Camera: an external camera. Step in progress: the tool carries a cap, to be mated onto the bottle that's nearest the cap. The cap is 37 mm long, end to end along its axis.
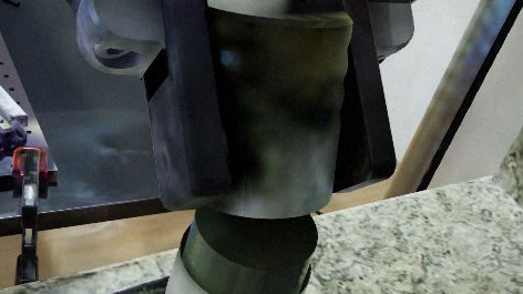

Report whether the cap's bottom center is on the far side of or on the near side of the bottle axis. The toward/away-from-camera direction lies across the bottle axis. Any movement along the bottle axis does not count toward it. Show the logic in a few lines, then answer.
Bottom at (260, 187), bottle at (258, 223)
Gap along the axis ≈ 8.8 mm
Pushed straight on, it lands at (250, 217)
Its miss has a component of 3.8 px to the far side
Scale that way ≈ 3.03 px/mm
Offset = 3.8 / 3.03 = 1.3 mm
So: far side
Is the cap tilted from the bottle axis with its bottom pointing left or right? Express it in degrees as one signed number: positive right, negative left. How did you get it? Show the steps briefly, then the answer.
Bottom at (260, 187)
30 mm back along its center line: (270, 45)
If it were straight, that would be at (298, 67)
The difference has a component of 34.7 px left
At about 5.32 px/mm, that's 34.7 / 5.32 = 6.5 mm
Its tail end leans asin(6.5 / 30) = 13° that way, so its bottom points right
So: 13
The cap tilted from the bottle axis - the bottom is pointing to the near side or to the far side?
near side
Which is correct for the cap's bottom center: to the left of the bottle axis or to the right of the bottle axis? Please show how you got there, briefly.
Bottom at (260, 187), bottle at (258, 223)
Gap along the axis ≈ 8.8 mm
Pushed straight on, it lands at (250, 217)
Its miss has a component of 9.2 px left
Scale that way ≈ 4.58 px/mm
Offset = 9.2 / 4.58 = 2.0 mm
So: left
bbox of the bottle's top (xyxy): [195, 181, 317, 270]
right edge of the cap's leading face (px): (332, 195)
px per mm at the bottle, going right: 4.6
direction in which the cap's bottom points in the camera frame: [-0.12, 0.91, 0.39]
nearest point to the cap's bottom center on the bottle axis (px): (268, 194)
